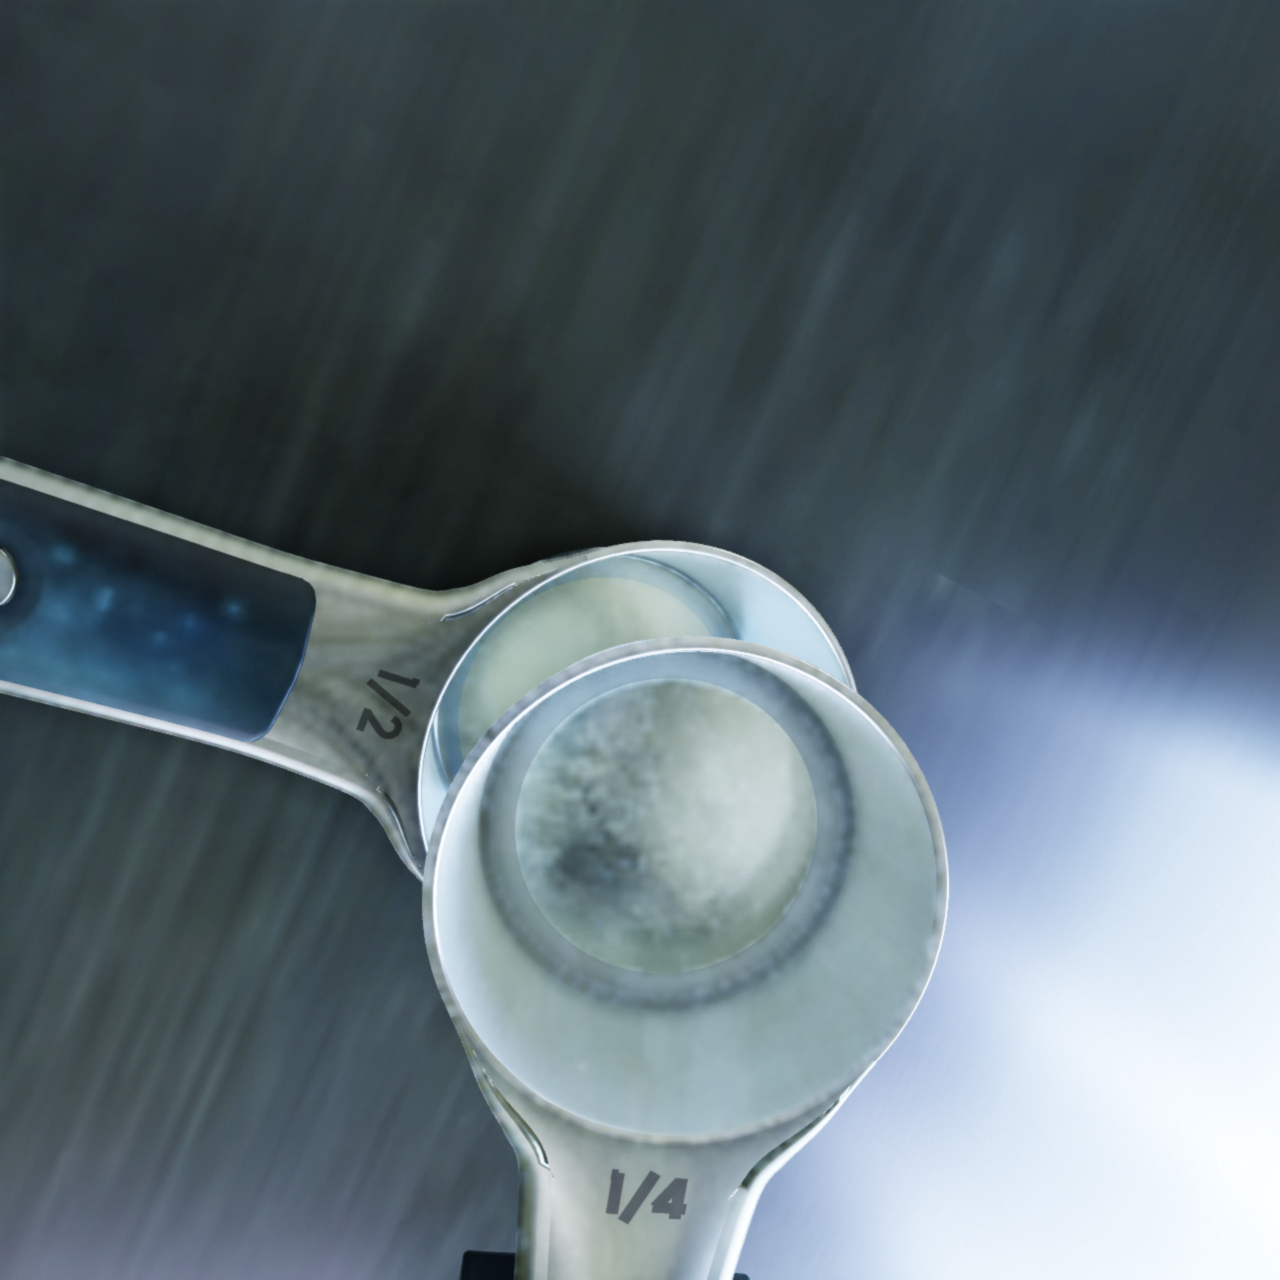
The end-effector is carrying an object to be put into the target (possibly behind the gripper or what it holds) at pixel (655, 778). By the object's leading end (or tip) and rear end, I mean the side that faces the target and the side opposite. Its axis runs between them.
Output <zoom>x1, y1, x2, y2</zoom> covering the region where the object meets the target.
<zoom>300, 420, 1040, 1160</zoom>
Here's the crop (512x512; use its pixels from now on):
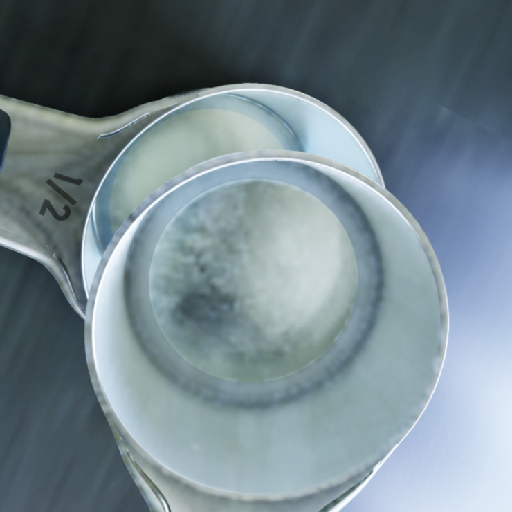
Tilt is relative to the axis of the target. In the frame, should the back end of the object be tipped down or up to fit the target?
down
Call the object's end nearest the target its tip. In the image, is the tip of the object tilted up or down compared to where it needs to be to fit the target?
down
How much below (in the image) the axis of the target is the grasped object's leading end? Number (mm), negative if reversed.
3
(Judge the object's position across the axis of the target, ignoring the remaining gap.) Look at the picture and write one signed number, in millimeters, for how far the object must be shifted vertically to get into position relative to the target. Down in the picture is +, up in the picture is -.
-3 mm
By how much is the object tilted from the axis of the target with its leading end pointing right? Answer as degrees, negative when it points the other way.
13
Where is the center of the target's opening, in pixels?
[246, 248]
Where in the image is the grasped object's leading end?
[254, 281]
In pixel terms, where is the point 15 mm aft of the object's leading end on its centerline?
[262, 308]
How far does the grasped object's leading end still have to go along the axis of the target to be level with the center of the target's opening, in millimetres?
11 mm
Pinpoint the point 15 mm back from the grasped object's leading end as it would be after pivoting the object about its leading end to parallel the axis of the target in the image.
[281, 315]
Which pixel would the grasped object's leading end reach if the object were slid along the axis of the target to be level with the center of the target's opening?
[237, 260]
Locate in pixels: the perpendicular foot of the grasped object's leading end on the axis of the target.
[263, 267]
